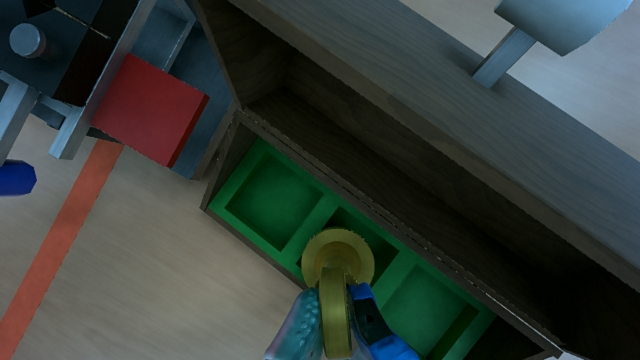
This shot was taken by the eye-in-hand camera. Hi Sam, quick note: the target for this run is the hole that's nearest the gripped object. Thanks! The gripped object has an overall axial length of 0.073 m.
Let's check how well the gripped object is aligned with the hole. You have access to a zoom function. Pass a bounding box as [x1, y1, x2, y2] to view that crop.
[220, 140, 440, 360]
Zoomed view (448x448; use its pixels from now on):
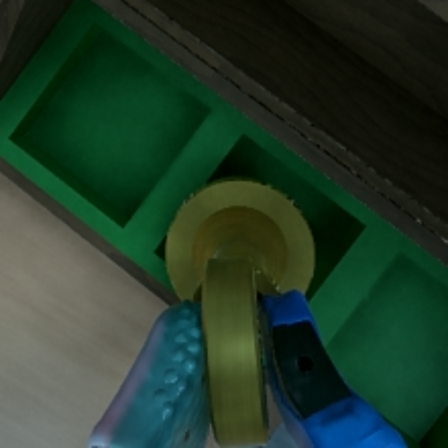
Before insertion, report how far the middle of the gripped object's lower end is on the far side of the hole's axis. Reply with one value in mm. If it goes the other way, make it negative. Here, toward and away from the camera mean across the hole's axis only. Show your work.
Leading end at (239, 248), hole at (258, 239)
Gap along the axis ≈ 3.7 mm
Pushed straight in, it lands at (239, 244)
Its miss has a component of 4.8 px away from the camera
Scale that way ≈ 3.55 px/mm
Offset = 4.8 / 3.55 = 1.4 mm
=> 1.4
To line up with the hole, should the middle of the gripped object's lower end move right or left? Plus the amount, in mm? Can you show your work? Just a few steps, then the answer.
Leading end at (239, 248), hole at (258, 239)
Gap along the axis ≈ 3.7 mm
Pushed straight in, it lands at (239, 244)
Its miss has a component of 18.9 px left
Scale that way ≈ 3.53 px/mm
Offset = 18.9 / 3.53 = 5.4 mm
=> Right, 5.4 mm
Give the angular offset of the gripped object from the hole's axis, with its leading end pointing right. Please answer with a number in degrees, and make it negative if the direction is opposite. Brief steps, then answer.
Leading end at (239, 248)
50 mm back along its center line: (237, 322)
If it were straight, that would be at (238, 328)
The difference has a component of 0.7 px left
At about 5.46 px/mm, that's 0.7 / 5.46 = 0.1 mm
Its tail end leans asin(0.1 / 50) = 0° that way
=> 0
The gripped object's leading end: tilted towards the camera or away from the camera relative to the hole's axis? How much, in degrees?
Away, 1°
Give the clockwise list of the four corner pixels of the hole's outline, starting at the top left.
(242, 132), (367, 225), (274, 348), (152, 252)
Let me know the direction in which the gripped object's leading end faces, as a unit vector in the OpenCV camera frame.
[0.08, 0.04, 1.00]
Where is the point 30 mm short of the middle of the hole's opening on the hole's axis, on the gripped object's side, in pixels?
(262, 275)
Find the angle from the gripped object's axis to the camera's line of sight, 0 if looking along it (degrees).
15°
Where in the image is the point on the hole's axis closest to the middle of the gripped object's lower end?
(258, 243)
